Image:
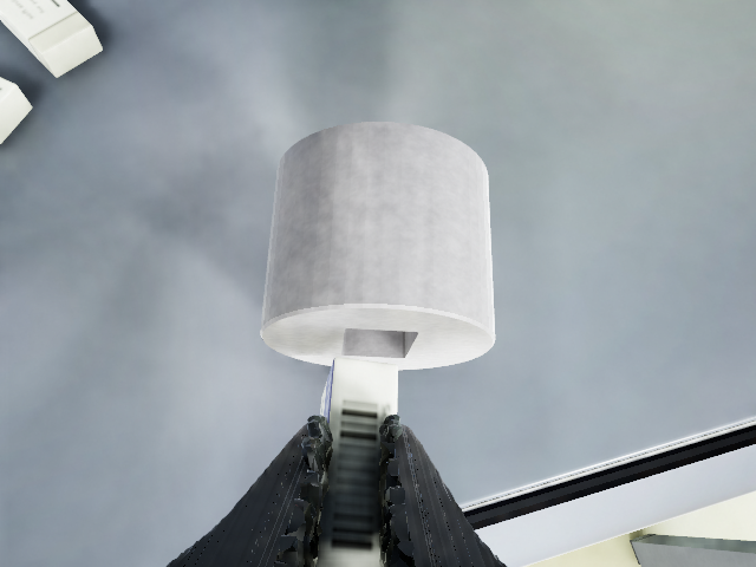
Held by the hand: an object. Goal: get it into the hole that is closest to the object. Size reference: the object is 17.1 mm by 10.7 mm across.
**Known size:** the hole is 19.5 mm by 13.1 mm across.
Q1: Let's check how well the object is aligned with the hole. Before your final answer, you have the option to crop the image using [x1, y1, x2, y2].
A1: [140, 137, 570, 567]
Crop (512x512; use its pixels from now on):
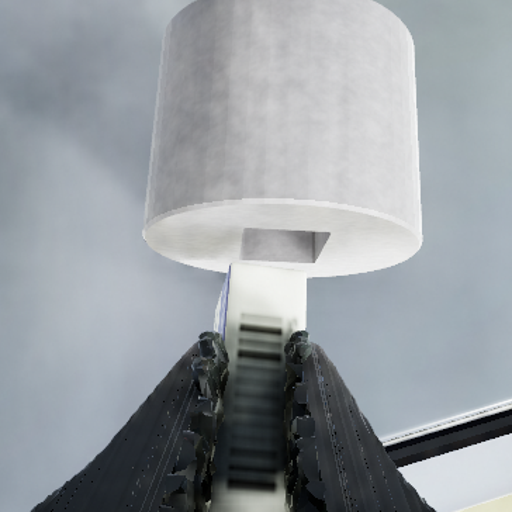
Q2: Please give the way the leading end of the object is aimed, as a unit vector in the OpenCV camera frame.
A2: [0.04, -0.83, 0.55]
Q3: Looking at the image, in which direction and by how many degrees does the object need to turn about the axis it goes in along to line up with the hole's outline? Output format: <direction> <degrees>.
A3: counterclockwise 6
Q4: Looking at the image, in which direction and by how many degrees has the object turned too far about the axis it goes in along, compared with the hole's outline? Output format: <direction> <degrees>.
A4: clockwise 6
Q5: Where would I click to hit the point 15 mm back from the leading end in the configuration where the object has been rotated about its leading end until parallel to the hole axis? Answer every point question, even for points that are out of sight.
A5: (254, 397)
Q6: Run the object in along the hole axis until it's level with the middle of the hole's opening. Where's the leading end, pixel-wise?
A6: (261, 234)
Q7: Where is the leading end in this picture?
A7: (258, 290)
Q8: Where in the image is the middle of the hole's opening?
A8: (282, 247)
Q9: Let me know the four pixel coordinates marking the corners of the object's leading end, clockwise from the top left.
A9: (230, 259), (307, 269), (283, 316), (215, 308)
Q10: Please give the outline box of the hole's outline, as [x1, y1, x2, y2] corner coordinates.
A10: [239, 227, 332, 263]
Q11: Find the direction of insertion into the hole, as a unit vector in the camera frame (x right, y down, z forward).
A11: [0.03, -0.93, 0.36]
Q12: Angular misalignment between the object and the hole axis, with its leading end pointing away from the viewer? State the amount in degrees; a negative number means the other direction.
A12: 13
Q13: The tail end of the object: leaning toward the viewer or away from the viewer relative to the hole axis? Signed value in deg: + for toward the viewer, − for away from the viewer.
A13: 13
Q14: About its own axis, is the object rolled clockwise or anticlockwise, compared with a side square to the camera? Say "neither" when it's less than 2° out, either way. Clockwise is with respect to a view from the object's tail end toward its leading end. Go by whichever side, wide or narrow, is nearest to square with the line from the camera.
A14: clockwise
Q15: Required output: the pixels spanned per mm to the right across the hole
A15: 6.3
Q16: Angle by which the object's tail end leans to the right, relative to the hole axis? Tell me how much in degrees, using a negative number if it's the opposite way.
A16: -1
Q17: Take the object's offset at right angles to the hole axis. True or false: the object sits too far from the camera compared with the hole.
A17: False
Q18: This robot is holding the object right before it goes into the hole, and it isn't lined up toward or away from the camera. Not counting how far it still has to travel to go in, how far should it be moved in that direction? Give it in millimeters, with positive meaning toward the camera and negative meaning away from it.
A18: -7 mm
